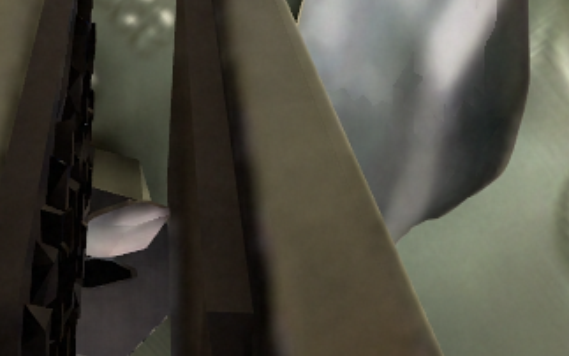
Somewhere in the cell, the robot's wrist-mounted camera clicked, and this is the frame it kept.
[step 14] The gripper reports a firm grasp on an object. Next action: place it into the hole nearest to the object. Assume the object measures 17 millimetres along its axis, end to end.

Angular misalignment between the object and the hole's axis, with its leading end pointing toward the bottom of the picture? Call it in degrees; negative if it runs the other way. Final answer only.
+9
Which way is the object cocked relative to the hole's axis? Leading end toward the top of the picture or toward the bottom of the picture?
Down
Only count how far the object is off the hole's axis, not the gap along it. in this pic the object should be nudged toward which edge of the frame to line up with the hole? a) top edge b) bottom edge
b
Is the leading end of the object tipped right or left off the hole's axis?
Left
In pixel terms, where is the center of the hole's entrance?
(95, 272)
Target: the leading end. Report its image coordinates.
(108, 248)
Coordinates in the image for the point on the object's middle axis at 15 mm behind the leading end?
(131, 214)
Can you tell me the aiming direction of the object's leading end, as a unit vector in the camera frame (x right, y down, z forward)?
[-0.16, 0.34, 0.93]
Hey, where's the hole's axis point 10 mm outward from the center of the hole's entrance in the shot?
(97, 270)
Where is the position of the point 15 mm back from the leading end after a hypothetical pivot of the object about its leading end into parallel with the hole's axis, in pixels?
(114, 242)
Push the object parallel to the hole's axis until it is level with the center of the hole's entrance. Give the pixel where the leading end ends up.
(107, 248)
